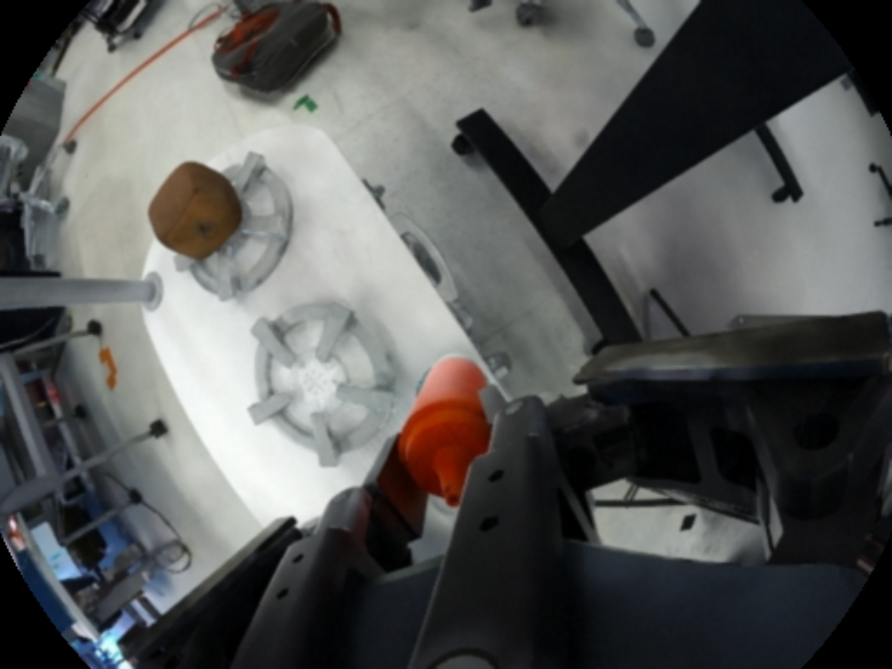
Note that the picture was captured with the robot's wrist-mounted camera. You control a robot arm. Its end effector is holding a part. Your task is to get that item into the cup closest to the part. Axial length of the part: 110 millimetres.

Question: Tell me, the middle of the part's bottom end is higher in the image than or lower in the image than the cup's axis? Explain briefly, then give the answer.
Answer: Leading end at (455, 387), cup at (454, 398)
Gap along the axis ≈ 15.7 mm
Pushed straight in, it lands at (456, 381)
Its miss has a component of 17.6 px up in the image
Scale that way ≈ 1.61 px/mm
Offset = 17.6 / 1.61 = 10.9 mm
So: Higher
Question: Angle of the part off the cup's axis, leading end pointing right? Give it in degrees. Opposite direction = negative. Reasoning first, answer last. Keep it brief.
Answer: Leading end at (455, 387)
50 mm back along its center line: (454, 416)
If it were straight, that would be at (453, 414)
The difference has a component of 1.5 px right
At about 2.44 px/mm, that's 1.5 / 2.44 = 0.6 mm
Its rear end leans asin(0.6 / 50) = 1° that way, so its leading end points left
So: -1
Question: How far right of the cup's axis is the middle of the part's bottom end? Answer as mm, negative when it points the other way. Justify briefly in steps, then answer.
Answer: Leading end at (455, 387), cup at (454, 398)
Gap along the axis ≈ 15.7 mm
Pushed straight in, it lands at (456, 381)
Its miss has a component of 2.1 px right
Scale that way ≈ 1.66 px/mm
Offset = 2.1 / 1.66 = 1.3 mm
So: +1.3
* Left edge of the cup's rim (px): (417, 398)
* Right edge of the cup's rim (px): (491, 398)
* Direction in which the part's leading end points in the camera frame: [0.04, -0.09, 1.00]
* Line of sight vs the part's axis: 14°
